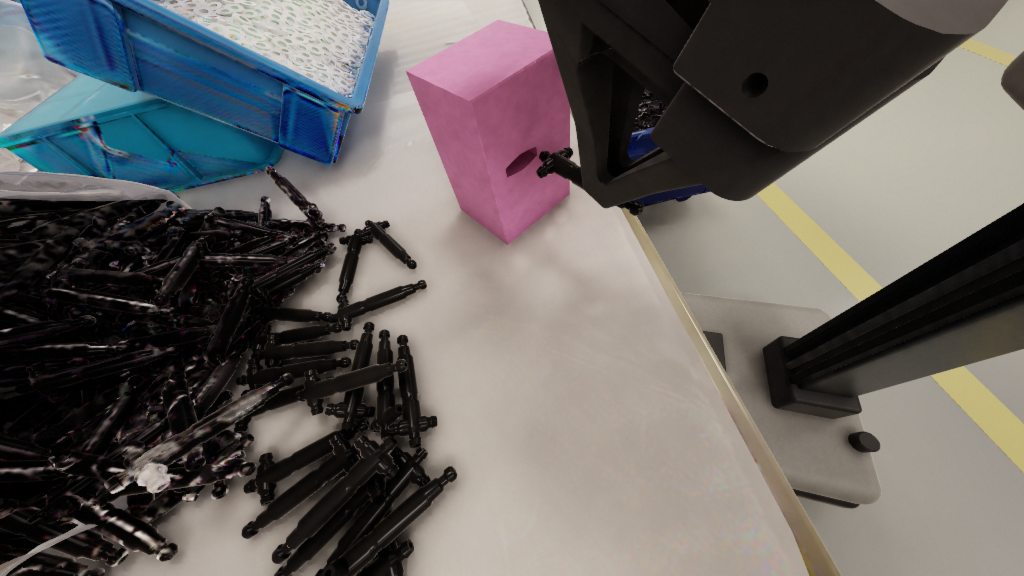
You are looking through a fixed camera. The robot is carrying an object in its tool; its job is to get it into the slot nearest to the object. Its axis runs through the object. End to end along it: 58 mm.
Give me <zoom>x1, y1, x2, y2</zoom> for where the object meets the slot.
<zoom>440, 80, 640, 280</zoom>
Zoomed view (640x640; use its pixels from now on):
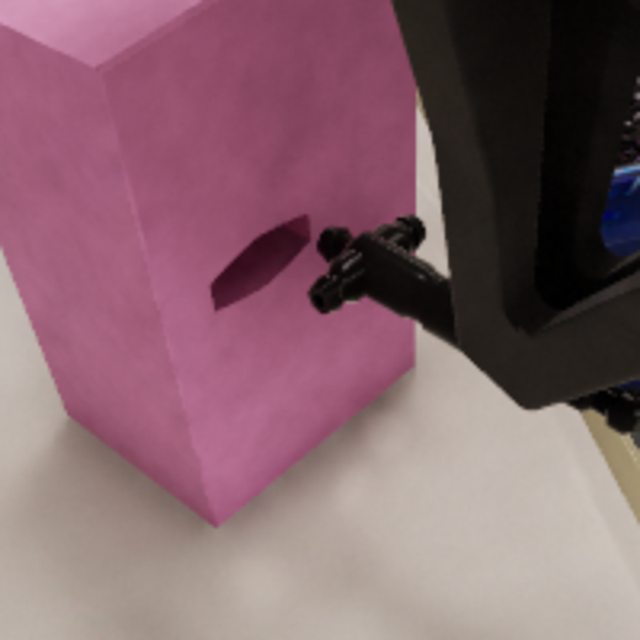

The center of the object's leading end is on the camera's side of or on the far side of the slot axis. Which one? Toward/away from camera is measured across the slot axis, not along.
Far side

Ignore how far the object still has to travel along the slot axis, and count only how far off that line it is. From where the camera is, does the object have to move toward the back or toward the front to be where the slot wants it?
front

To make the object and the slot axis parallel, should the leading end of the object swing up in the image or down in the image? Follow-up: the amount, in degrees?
1.6° down

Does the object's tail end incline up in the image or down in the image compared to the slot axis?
Down

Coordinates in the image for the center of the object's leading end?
x=327, y=240

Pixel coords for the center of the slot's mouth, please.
x=261, y=262

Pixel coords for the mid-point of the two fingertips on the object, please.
x=520, y=357

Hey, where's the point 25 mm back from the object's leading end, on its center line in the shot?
x=449, y=309

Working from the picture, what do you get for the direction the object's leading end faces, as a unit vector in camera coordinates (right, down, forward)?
[-0.67, -0.59, 0.45]

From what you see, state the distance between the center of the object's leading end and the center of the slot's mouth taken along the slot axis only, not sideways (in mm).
8.7
